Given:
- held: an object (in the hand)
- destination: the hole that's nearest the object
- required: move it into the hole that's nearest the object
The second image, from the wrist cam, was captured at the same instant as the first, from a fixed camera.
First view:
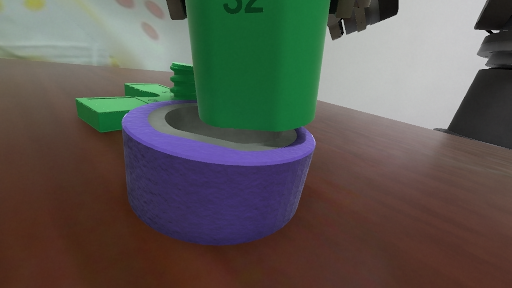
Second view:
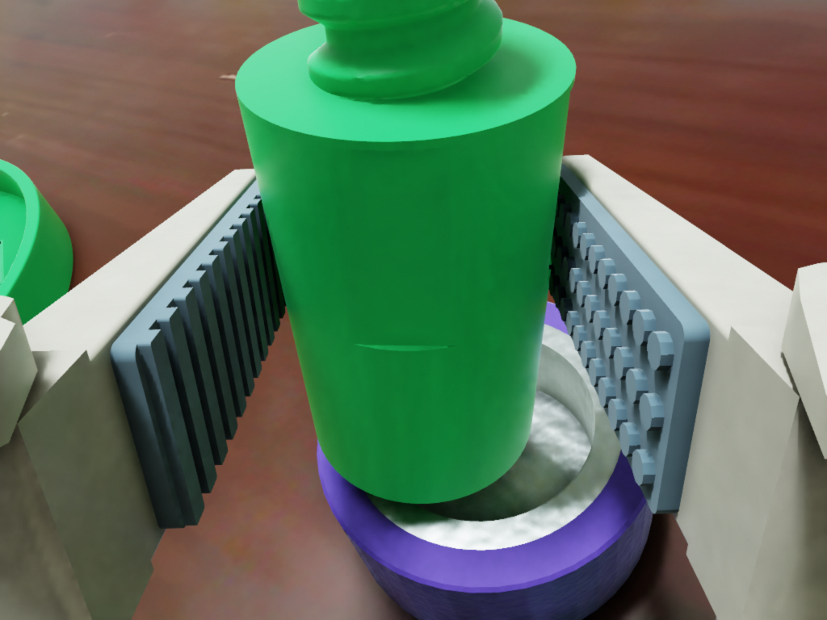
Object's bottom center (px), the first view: (256, 111)
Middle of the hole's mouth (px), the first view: (227, 120)
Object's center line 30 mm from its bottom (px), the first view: (257, 17)
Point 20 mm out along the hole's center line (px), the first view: (233, 65)
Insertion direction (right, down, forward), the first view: [-0.16, 0.92, 0.37]
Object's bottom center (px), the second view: (422, 407)
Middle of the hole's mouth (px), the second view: (480, 415)
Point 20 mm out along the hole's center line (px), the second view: (467, 352)
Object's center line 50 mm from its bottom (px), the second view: (410, 182)
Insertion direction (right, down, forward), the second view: [0.19, 0.68, 0.71]
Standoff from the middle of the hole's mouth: 6 mm
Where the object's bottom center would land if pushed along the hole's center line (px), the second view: (428, 423)
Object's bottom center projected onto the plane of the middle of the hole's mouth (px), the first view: (254, 125)
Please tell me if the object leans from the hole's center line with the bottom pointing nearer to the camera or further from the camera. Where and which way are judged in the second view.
Nearer
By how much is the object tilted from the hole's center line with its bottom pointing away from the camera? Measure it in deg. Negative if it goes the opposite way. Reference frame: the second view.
-3
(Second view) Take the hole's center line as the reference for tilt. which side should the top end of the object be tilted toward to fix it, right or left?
left
